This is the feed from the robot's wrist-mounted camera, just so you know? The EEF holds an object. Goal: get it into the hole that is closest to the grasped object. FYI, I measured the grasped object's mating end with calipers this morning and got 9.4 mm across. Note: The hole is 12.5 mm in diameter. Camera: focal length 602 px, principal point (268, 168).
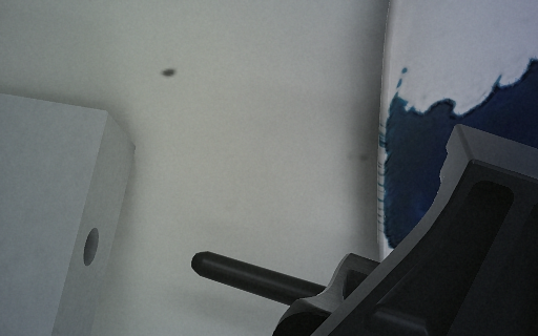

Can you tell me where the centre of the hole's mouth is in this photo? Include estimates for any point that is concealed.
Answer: (91, 246)

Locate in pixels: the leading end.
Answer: (192, 259)

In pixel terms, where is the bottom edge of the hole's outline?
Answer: (86, 266)

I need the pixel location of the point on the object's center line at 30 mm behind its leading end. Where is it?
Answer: (281, 288)

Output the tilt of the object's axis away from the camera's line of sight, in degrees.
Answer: 86 degrees

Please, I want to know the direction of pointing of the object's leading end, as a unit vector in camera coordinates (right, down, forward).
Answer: [-0.95, -0.30, 0.00]

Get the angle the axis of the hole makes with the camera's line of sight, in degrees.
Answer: 72 degrees

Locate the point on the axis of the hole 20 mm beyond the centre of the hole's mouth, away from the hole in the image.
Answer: (151, 257)

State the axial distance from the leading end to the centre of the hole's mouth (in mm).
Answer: 33.0 mm

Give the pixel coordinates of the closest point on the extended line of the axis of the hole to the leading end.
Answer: (191, 264)

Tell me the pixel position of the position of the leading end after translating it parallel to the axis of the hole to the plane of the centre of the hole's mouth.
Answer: (92, 241)

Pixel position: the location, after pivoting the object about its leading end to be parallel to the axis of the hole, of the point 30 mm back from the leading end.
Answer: (284, 276)

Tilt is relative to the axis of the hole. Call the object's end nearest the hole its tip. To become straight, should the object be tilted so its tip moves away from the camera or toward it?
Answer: It should be tilted so its tip moves away from the camera.

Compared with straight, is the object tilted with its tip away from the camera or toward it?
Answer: It's tilted with its tip toward the camera.

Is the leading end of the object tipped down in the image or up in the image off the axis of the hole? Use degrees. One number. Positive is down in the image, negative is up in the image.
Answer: -7

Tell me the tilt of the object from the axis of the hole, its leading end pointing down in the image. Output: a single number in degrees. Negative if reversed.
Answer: -7
